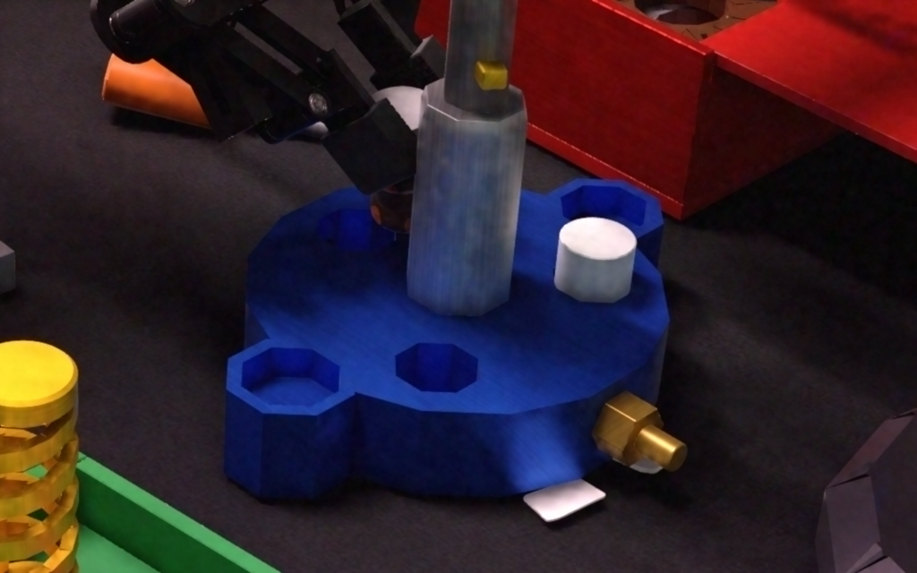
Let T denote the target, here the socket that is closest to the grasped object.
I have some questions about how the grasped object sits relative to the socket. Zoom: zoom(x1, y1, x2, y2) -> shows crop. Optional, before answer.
zoom(270, 20, 570, 320)
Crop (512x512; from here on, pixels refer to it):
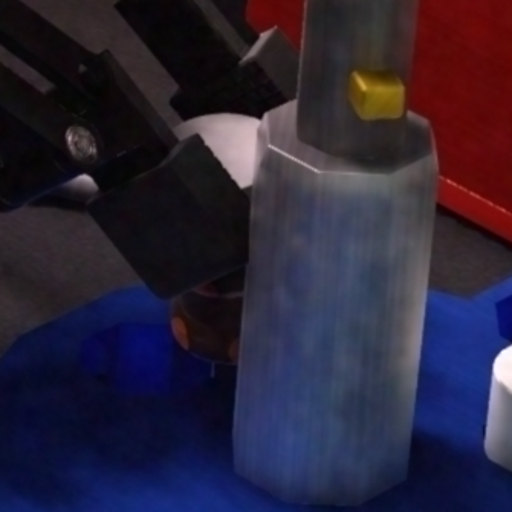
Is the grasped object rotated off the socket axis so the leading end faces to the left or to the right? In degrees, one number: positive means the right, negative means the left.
+8.2
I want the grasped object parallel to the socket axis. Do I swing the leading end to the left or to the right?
left
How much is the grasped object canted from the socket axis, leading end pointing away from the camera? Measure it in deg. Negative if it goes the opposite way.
+7.4
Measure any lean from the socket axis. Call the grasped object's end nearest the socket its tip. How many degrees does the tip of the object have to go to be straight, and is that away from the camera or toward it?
7.4°, toward the camera
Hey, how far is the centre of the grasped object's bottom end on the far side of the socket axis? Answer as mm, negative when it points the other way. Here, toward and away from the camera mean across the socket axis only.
+0.4
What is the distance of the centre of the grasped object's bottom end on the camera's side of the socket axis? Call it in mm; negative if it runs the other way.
-0.4
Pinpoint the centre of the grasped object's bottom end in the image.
(236, 329)
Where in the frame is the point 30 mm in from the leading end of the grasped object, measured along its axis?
(219, 157)
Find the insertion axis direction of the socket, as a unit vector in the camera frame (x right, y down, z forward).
[-0.08, 0.83, 0.55]
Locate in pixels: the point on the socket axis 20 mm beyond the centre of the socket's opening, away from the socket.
(156, 236)
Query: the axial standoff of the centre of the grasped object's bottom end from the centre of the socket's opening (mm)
5.8 mm
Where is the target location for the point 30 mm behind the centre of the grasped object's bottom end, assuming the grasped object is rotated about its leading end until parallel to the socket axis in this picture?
(251, 142)
